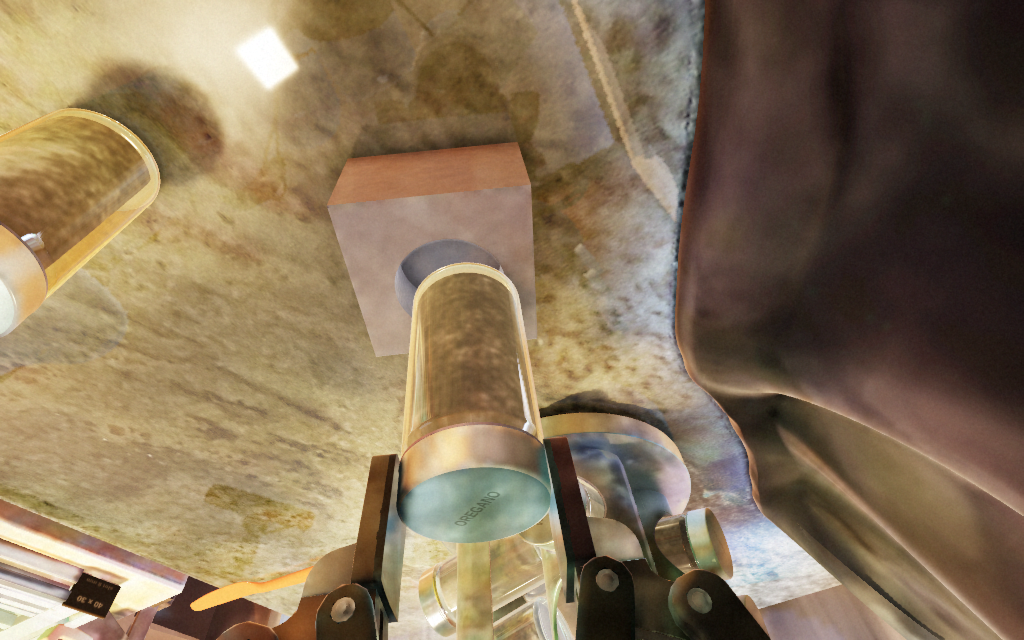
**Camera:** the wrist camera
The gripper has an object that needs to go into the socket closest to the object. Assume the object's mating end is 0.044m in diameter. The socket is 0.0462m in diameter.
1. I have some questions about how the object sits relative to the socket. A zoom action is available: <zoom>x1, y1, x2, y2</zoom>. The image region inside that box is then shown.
<zoom>300, 140, 690, 530</zoom>
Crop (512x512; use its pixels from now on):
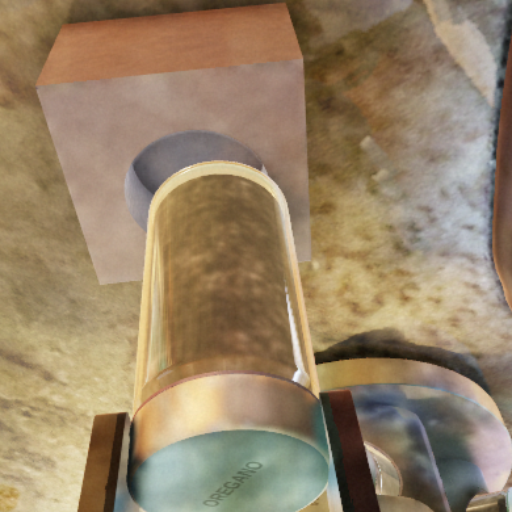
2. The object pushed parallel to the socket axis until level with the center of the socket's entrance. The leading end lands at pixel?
[218, 205]
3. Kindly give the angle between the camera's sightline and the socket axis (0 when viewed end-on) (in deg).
34.6°
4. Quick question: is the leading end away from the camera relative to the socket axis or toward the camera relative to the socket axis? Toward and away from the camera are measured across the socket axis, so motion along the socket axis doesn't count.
away
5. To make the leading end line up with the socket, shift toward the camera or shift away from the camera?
toward
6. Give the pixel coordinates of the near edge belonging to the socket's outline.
[196, 129]
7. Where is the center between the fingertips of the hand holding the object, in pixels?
[229, 422]
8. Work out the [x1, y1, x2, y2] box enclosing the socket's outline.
[124, 130, 269, 249]
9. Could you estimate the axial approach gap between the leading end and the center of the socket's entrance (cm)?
0.4 cm
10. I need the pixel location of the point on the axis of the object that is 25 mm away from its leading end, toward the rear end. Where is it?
[221, 267]
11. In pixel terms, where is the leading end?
[219, 213]
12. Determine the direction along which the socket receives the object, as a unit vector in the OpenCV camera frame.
[-0.10, -0.62, 0.78]
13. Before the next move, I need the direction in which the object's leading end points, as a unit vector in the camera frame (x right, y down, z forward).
[-0.10, -0.66, 0.75]
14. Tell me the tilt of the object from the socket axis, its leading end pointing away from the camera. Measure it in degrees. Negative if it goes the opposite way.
-2.9
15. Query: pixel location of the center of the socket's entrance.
[198, 194]
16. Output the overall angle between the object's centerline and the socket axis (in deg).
2.9°
